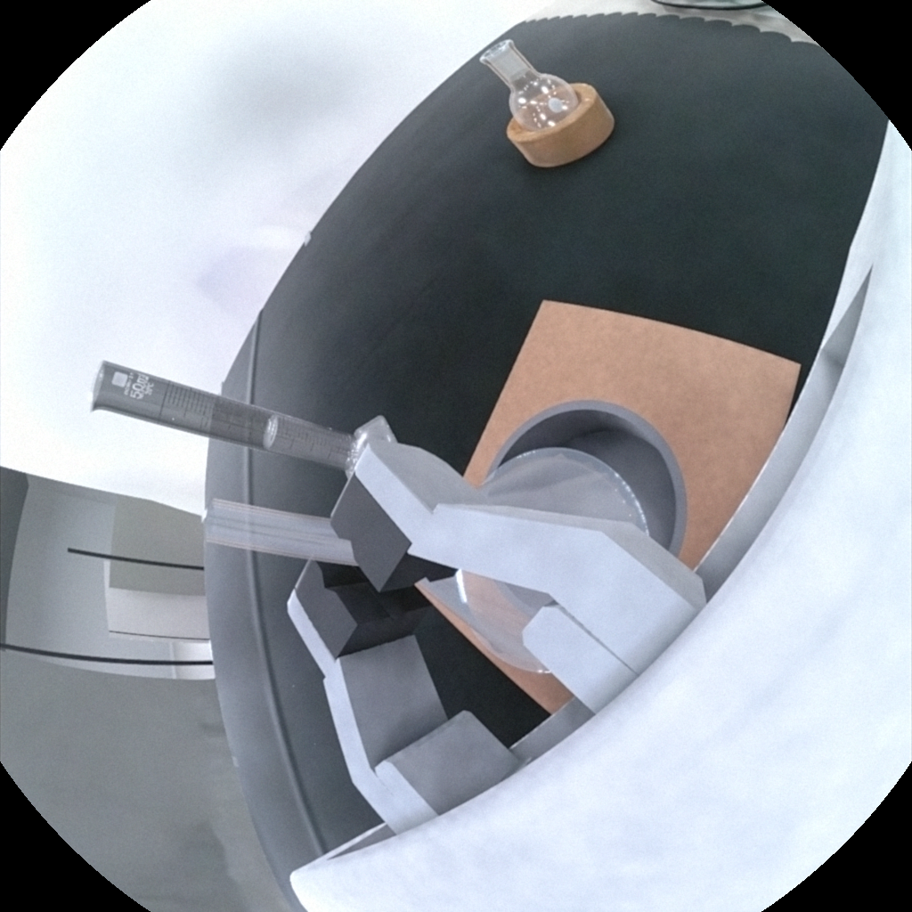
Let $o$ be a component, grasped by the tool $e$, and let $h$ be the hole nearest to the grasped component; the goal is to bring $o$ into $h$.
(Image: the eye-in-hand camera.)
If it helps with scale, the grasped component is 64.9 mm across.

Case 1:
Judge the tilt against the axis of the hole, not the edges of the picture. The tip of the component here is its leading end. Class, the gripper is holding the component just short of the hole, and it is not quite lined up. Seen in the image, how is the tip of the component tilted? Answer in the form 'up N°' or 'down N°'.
down 2°
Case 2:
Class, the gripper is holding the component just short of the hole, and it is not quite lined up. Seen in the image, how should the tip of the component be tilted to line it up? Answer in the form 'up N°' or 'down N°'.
up 2°
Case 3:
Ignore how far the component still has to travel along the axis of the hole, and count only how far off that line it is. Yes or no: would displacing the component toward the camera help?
No
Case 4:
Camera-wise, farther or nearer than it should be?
Nearer
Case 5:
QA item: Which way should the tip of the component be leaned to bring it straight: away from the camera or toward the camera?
The tip should be leaned 2° away from the camera.
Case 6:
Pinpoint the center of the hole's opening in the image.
x=569, y=512
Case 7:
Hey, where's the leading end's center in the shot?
x=538, y=559
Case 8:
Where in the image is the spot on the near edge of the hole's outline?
x=676, y=515
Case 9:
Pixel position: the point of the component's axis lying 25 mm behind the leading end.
x=483, y=556
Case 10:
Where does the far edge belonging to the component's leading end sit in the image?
x=455, y=547
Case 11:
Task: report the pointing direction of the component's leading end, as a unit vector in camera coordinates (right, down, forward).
[0.68, 0.24, 0.69]
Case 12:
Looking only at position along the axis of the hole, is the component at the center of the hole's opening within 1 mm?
no
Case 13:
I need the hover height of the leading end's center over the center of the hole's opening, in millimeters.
20 mm
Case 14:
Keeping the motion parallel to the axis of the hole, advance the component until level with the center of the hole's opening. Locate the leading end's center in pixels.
x=568, y=558
